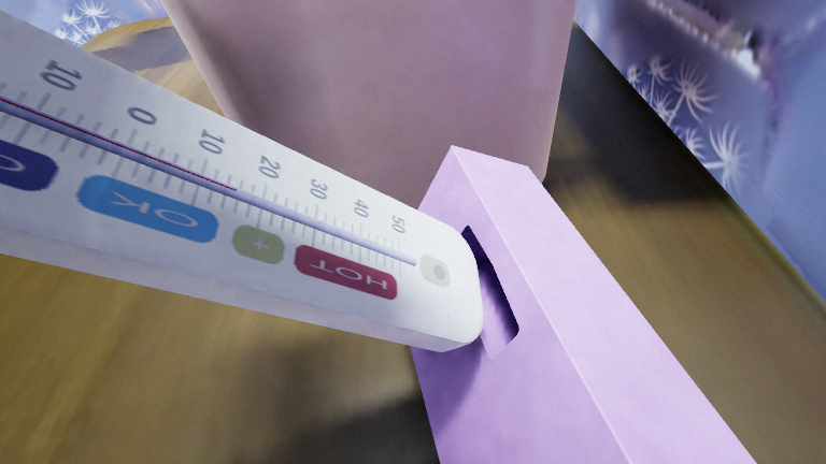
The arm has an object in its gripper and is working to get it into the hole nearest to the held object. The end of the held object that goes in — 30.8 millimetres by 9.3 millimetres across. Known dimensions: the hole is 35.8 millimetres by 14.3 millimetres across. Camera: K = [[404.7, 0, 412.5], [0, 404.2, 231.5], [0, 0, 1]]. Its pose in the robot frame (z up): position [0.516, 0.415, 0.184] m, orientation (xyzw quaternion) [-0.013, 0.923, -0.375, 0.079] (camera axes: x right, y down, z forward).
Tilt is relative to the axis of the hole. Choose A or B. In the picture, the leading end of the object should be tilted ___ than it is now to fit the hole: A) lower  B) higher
B
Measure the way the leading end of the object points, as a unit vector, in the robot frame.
[-0.64, -0.22, -0.73]
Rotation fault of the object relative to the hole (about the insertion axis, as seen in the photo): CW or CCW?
CW
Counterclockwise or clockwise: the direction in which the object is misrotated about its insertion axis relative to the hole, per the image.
clockwise
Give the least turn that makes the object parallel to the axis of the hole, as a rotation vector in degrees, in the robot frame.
[-5, 15, 0]
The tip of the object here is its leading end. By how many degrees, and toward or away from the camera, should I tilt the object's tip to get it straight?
12 degrees, toward the camera.
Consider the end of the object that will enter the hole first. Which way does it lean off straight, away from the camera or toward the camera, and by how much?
Away from the camera, 12°
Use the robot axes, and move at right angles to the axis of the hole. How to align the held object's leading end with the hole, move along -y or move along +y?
-y
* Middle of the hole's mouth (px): (479, 285)
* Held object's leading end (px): (469, 294)
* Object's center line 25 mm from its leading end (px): (392, 266)
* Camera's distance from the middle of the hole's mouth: 10.7 cm
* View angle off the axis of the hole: 54°
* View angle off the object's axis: 45°
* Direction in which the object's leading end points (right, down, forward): [0.75, 0.33, 0.57]
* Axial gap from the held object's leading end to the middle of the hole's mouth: 3 mm
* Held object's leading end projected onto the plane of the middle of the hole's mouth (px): (478, 295)
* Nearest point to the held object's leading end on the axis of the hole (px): (470, 284)
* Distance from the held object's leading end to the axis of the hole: 2 mm
